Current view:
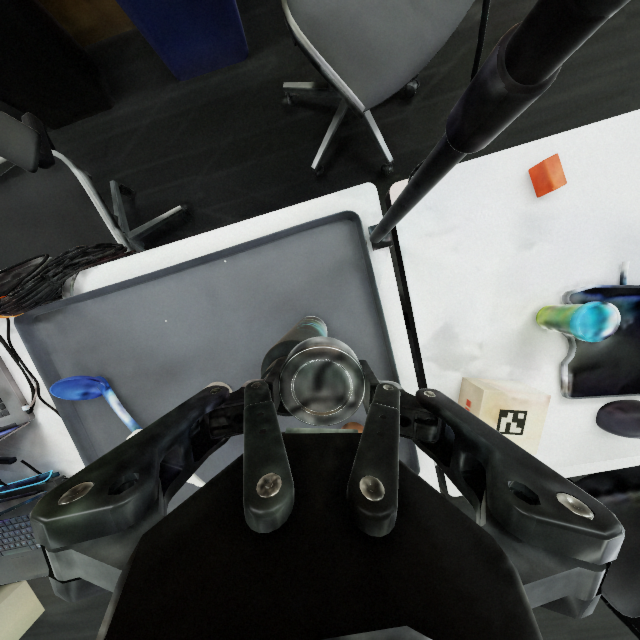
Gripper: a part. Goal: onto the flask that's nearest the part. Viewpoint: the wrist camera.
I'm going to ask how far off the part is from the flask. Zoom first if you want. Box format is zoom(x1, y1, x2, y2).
zoom(230, 240, 470, 480)
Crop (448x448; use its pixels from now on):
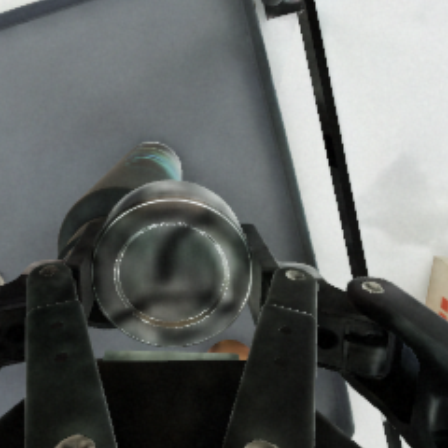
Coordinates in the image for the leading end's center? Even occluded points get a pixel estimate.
(171, 247)
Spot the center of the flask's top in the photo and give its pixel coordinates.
(104, 281)
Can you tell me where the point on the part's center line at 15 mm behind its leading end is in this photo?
(171, 266)
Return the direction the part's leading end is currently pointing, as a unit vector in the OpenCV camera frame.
[0.02, -0.18, 0.98]
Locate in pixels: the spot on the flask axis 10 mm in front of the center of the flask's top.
(99, 293)
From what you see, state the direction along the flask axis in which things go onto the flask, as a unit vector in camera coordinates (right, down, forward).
[0.04, -0.14, 0.99]
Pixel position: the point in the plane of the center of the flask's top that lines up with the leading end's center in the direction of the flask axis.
(172, 231)
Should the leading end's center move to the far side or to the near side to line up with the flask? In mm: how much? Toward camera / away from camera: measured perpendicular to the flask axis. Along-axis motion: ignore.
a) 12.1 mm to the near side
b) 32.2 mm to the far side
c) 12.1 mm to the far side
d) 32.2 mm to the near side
b
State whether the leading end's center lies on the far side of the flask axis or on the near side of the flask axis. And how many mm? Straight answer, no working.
32.2 mm to the near side
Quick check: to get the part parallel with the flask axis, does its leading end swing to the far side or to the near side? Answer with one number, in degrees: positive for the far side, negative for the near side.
2
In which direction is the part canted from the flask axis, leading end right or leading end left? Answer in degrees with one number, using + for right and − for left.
-2
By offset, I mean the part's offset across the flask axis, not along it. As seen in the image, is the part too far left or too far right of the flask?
Too far right
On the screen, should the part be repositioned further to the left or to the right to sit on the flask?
It should be repositioned further to the left.
